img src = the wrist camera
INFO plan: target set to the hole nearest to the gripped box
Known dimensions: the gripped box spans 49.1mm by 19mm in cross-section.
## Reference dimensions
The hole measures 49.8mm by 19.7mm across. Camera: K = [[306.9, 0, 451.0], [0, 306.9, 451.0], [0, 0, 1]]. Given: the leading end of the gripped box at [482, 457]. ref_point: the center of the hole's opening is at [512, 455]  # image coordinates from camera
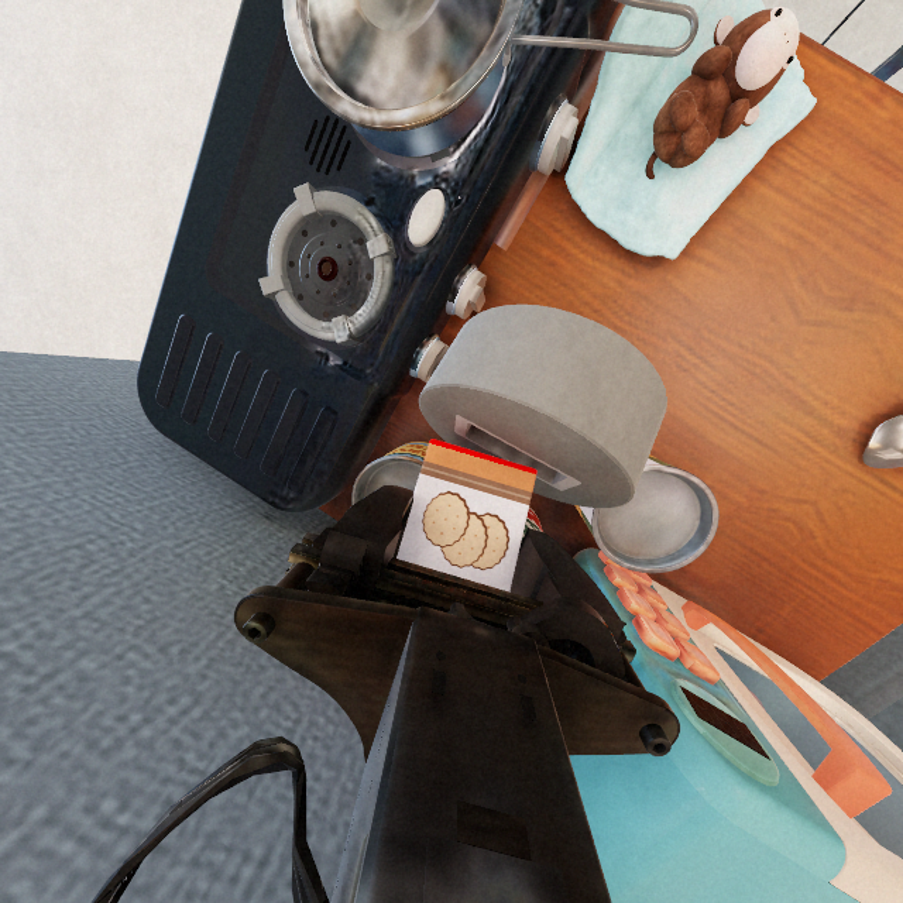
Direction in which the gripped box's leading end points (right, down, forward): [0.28, -0.94, 0.21]
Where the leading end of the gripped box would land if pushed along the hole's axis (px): [489, 443]
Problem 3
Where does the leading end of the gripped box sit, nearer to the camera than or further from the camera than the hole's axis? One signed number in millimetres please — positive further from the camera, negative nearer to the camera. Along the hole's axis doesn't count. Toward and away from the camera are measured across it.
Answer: 0
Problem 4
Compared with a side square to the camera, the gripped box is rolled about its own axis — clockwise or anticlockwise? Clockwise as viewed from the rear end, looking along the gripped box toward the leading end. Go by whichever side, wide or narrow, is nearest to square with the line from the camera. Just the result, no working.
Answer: Clockwise
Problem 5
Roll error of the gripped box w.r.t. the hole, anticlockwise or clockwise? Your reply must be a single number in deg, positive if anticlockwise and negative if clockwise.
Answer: 0.2
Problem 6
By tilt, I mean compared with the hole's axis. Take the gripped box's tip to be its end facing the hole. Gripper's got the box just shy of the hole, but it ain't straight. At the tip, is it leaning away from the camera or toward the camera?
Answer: Toward
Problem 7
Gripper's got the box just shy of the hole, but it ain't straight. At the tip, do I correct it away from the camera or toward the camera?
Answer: Away
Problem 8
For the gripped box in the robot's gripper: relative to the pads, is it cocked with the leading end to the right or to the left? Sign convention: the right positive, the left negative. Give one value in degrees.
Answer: -0.4
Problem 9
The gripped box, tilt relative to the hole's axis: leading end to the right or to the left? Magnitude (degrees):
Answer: Left, 12.6 degrees
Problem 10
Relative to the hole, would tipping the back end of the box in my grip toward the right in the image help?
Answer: No
